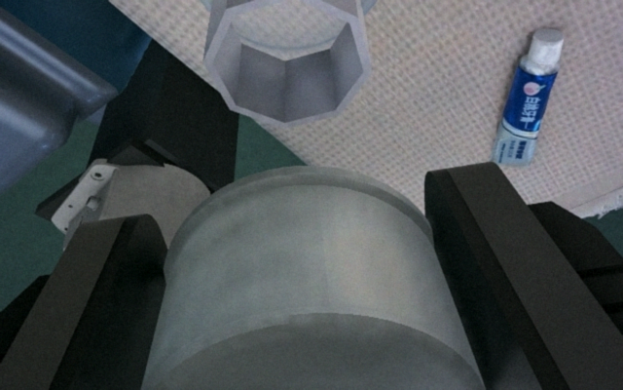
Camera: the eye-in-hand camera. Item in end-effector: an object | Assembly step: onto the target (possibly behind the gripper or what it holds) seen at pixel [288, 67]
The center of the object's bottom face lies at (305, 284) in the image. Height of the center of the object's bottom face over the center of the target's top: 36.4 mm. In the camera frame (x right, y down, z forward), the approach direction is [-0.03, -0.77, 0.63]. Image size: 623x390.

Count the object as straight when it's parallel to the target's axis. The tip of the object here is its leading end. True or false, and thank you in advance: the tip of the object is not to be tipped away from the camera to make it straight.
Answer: True

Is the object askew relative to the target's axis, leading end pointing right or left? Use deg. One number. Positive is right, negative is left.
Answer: -0.9

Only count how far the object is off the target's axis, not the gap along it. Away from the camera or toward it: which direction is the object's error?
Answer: Away from the camera.

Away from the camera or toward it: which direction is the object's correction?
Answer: Toward the camera.
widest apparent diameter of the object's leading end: 277 px
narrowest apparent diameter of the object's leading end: 210 px
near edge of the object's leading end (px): (303, 163)
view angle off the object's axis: 42.2°
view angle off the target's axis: 37.0°
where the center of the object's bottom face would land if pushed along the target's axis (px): (299, 93)
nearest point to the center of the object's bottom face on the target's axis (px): (290, 261)
